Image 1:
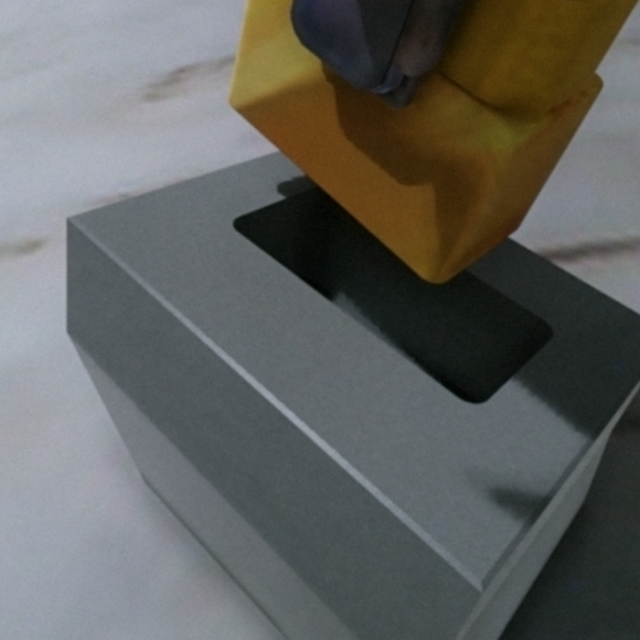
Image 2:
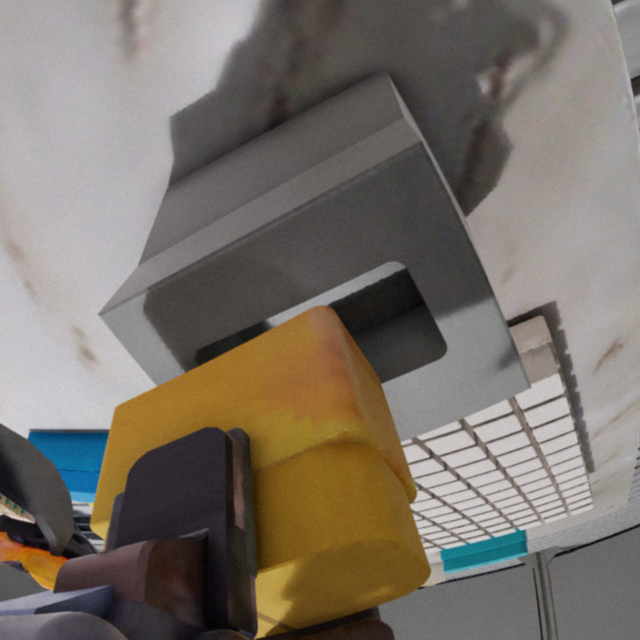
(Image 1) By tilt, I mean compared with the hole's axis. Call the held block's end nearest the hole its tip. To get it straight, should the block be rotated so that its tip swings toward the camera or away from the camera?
Toward the camera

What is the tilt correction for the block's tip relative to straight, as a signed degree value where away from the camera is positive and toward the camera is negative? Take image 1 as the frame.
-11°

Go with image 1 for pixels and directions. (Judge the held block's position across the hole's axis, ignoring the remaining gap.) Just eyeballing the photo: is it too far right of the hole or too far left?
It's too far left.

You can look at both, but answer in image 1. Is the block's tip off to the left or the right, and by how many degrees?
The left, 5°

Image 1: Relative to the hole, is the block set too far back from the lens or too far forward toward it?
Too far back from the lens, 14.0 mm.

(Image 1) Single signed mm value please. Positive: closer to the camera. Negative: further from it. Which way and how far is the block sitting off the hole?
-14.0

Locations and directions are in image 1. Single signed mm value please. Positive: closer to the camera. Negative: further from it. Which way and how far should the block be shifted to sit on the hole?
14.0
